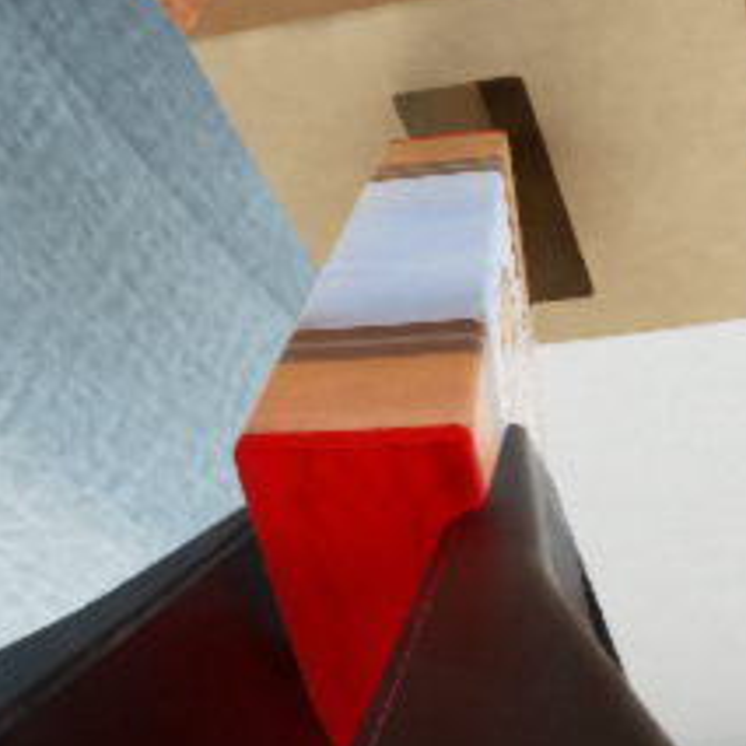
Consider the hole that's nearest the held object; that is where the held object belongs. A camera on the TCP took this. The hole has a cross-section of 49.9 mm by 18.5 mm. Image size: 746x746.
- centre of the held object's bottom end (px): (469, 293)
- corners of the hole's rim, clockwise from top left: (389, 94), (521, 73), (596, 296), (488, 308)
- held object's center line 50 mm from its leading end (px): (436, 505)
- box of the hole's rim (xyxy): [389, 73, 596, 308]
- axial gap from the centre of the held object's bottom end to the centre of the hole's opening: 14.0 mm
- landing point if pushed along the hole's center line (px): (476, 219)
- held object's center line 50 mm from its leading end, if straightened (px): (436, 631)

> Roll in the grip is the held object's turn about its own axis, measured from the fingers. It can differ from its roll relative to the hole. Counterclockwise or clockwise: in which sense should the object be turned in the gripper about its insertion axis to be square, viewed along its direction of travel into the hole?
Counterclockwise

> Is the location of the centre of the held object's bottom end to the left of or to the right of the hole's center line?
left

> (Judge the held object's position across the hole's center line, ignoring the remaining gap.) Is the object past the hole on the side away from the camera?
Yes

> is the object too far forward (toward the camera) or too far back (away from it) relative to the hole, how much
too far back, 3.5 mm

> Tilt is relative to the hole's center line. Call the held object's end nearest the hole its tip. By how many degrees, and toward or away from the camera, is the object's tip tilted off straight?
28 degrees, away from the camera.

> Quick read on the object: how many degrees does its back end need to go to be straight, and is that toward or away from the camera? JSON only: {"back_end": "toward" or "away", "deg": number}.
{"back_end": "away", "deg": 28}

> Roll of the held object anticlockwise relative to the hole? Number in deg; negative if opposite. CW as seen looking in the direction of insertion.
-7
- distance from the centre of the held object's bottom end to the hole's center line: 5.1 mm
